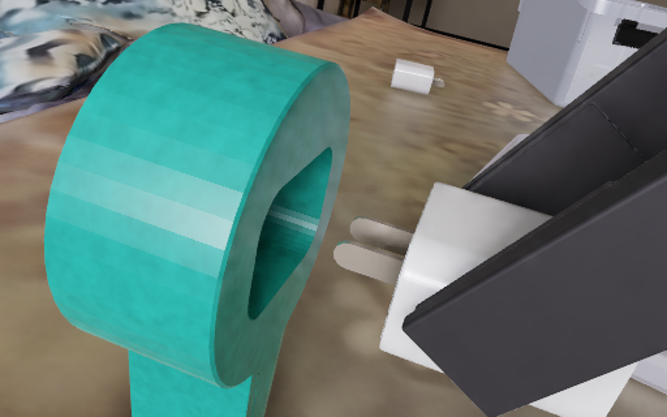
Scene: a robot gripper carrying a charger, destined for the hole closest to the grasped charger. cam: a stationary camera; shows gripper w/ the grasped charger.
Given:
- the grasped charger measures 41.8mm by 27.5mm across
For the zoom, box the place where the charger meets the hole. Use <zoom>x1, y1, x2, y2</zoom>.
<zoom>130, 37, 510, 417</zoom>
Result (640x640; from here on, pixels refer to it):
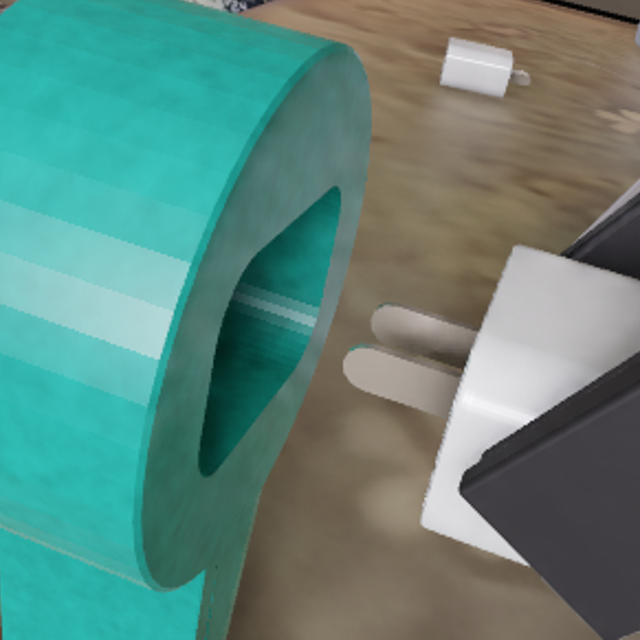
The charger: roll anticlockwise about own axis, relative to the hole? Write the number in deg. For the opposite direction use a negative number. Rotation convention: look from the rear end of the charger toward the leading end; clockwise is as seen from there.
2
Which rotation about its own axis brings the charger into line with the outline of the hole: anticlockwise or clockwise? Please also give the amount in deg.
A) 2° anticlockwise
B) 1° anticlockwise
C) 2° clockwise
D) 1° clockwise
C
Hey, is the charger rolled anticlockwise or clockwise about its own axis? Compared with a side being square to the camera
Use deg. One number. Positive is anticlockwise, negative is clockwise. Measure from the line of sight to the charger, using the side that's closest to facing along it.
31
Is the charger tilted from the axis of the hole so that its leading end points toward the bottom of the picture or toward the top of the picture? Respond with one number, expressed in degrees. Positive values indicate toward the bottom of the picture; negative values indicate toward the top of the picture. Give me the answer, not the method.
0
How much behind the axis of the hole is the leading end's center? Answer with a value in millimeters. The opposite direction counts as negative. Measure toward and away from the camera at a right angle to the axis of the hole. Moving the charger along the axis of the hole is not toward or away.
-5
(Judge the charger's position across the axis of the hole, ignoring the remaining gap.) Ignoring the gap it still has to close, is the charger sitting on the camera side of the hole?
Yes
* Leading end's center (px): (358, 337)
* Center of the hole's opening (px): (277, 321)
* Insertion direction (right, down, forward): [-0.93, -0.31, 0.19]
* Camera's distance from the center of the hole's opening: 13.3 cm
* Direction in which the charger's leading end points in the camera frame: [-0.93, -0.30, 0.19]
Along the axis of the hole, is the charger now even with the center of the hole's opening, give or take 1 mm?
No
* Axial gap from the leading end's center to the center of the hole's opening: 13 mm
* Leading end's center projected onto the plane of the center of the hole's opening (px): (272, 308)
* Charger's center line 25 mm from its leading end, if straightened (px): (539, 397)
